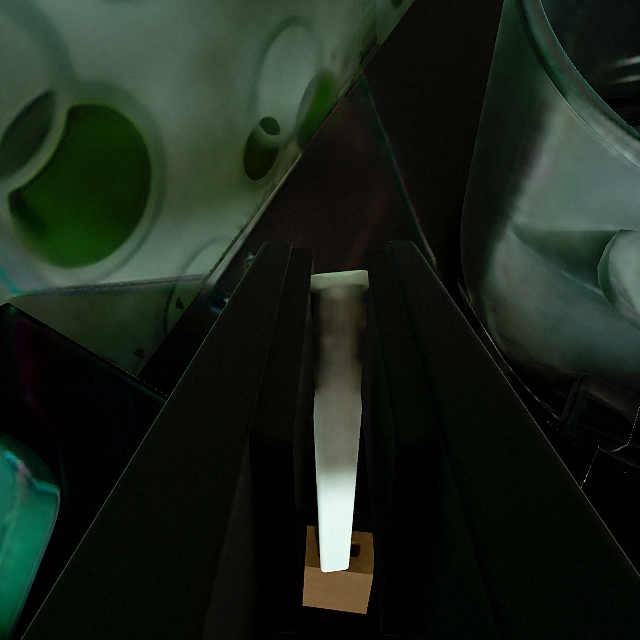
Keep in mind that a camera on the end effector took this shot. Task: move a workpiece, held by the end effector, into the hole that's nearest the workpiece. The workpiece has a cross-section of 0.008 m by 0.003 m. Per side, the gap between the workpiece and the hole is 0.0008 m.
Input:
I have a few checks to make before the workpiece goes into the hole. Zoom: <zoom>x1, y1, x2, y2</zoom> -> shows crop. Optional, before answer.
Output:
<zoom>260, 490, 390, 620</zoom>
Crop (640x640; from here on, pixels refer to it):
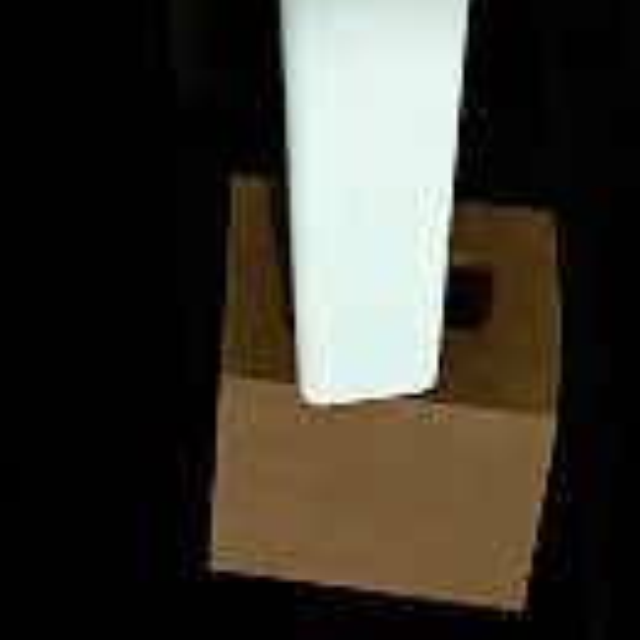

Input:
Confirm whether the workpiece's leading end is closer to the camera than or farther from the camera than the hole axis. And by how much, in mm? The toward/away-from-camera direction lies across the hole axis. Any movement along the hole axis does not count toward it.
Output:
closer, 6.1 mm

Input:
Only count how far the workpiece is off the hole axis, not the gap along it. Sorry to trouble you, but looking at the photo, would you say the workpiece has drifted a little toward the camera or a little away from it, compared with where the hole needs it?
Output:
toward

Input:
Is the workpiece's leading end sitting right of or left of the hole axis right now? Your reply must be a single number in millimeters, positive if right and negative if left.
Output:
-2.4

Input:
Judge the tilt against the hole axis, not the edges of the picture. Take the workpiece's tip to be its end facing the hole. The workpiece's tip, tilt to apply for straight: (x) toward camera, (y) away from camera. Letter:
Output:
x

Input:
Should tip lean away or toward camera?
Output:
toward

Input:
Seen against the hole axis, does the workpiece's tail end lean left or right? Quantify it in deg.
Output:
left, 1°

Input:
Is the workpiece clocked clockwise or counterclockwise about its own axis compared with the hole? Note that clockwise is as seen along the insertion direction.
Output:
counterclockwise

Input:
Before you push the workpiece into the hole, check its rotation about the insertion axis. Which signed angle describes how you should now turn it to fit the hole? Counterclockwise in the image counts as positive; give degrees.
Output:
-14°

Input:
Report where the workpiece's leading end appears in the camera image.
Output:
(367, 370)

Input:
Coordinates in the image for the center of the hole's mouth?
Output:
(414, 285)

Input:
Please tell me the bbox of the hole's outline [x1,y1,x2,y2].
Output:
[334, 242, 495, 330]

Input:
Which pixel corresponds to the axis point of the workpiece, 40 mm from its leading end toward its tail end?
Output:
(373, 84)

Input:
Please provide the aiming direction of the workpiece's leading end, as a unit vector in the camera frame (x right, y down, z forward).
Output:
[0.02, 0.68, 0.73]

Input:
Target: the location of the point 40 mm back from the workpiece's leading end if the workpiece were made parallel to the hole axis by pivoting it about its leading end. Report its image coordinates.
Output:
(387, 8)

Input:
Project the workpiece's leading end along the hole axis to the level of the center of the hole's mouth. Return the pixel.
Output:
(366, 388)
